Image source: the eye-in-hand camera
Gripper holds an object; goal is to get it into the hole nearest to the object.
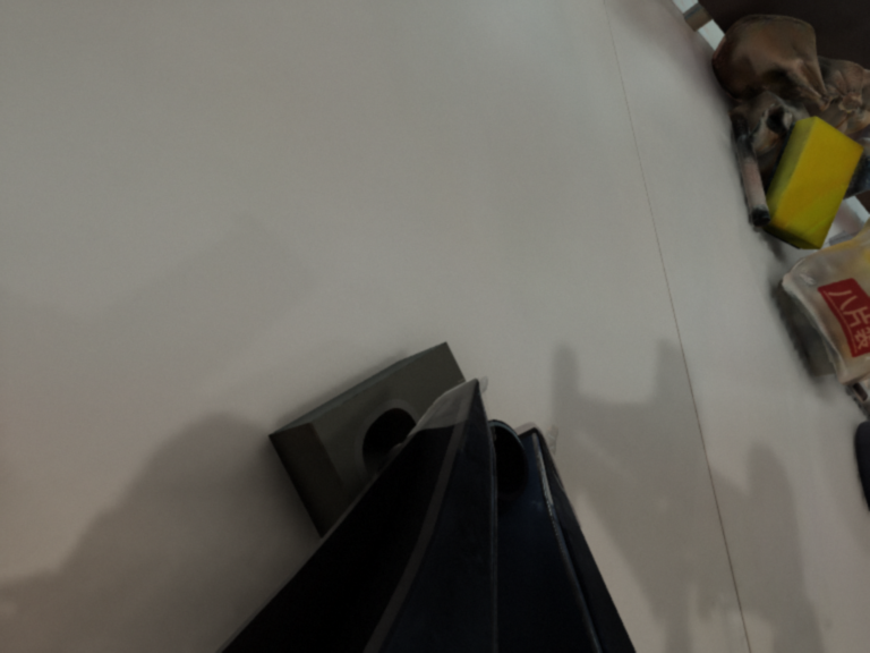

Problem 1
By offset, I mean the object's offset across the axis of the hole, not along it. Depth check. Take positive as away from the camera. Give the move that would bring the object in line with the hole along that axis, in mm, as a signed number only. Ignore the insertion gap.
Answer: +4.3
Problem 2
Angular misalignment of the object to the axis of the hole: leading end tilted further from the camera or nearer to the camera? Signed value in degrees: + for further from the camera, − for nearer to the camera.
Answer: -4
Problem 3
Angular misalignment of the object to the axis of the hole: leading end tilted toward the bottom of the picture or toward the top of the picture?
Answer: down
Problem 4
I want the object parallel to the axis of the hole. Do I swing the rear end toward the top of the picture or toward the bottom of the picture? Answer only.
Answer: down
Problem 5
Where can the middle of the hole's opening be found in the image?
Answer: [396, 448]
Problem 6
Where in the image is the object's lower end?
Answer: [401, 481]
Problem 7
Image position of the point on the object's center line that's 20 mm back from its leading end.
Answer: [463, 465]
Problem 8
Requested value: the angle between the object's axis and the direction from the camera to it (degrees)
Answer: 39
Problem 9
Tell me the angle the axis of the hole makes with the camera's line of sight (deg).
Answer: 35
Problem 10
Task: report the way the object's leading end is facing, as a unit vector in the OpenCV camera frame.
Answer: [-0.66, 0.37, 0.66]
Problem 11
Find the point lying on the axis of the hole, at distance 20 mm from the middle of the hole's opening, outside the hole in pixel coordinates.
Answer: [448, 438]
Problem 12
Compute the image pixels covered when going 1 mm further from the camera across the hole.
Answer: 3.4
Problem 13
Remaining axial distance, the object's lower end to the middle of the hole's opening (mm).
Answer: 7.1 mm
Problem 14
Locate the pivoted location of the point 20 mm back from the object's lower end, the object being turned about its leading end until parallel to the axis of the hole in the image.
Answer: [459, 476]
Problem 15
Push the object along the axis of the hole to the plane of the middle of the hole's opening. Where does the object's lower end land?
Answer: [384, 483]
